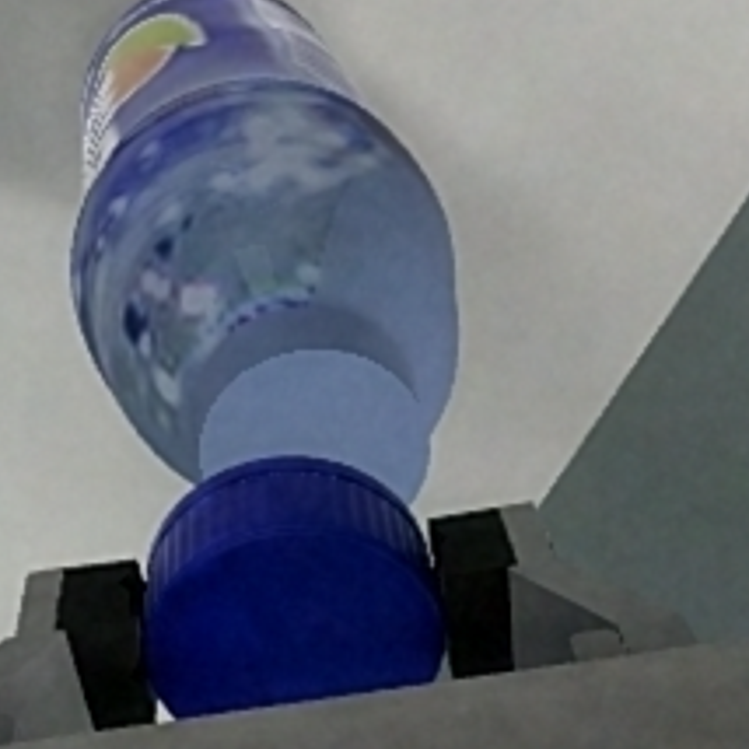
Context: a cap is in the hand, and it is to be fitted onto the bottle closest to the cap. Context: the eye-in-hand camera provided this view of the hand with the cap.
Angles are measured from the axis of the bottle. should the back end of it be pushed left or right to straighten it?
right

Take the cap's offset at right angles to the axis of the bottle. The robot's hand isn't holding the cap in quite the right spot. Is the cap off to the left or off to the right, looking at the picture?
It's off to the left.

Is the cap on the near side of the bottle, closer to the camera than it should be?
No

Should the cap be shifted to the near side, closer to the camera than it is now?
Yes

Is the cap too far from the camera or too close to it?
Too far from the camera, by 9.1 mm.
